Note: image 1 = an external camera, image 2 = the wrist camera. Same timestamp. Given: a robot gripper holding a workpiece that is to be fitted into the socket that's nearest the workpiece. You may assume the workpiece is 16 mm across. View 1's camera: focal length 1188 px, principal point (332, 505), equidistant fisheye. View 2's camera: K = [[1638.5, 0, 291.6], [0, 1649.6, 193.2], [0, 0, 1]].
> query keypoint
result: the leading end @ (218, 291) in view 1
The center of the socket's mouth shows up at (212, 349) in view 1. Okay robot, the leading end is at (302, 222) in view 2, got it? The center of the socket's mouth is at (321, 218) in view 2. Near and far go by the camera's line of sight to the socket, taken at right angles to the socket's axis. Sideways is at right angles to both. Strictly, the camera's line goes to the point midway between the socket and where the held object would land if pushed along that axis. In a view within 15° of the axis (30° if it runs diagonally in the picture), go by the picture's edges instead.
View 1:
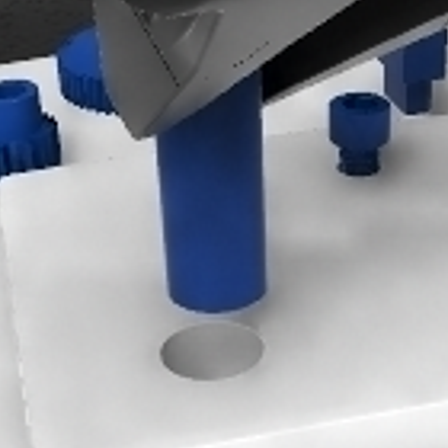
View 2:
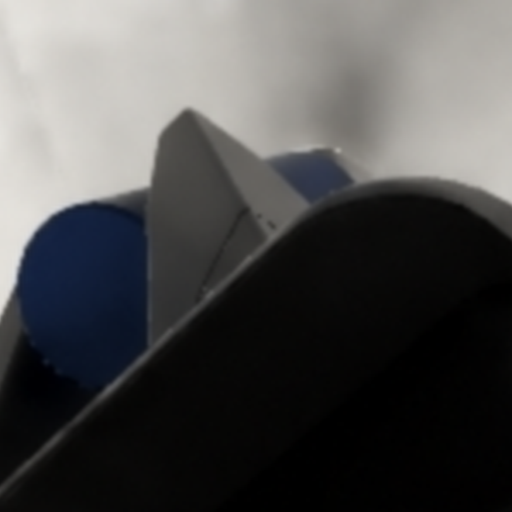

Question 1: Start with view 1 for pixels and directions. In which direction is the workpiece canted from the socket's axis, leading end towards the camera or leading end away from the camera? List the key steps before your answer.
If it were straight, the workpiece would be seen about 59° from end-on
It's seen about 63° from end-on
Its rear end leans 63 - 59 = 4° away from the camera, so its leading end points towards the camera
Answer: Towards
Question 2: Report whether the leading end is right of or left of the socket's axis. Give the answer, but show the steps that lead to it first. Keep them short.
Leading end at (218, 291), socket at (212, 349)
Gap along the axis ≈ 10.2 mm
Pushed straight in, it lands at (221, 343)
Its miss has a component of 10.0 px right
Scale that way ≈ 6.11 px/mm
Offset = 10.0 / 6.11 = 1.6 mm
Answer: Right
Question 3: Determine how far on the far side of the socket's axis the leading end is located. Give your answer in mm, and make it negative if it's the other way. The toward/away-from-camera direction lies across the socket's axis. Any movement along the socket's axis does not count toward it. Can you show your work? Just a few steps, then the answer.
View 1: leading end at (218, 291), socket at (212, 349)
View 2: leading end at (302, 222), socket at (321, 218)
Let g be the gap along the axis, d the offset away from view 1's camera, and s the offset to the right in view 1
s ≈ 1.6 mm
In view 1 it looks 9.2 mm out along the axis: 0.83 g + 0.56 d = 9.2
In view 2 it looks -0.7 mm across the axis (down is positive): -0.93 d + 0.36 s = -0.7
Solving: g = 10.2 mm, d = 1.4 mm
Answer: 1.4
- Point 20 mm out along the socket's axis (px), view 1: (204, 242)
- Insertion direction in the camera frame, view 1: [0.00, 0.75, 0.67]
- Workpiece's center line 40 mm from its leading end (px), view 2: (144, 280)
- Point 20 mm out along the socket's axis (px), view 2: (259, 255)
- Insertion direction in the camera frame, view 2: [0.35, -0.18, 0.92]
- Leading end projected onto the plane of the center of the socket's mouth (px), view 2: (332, 205)
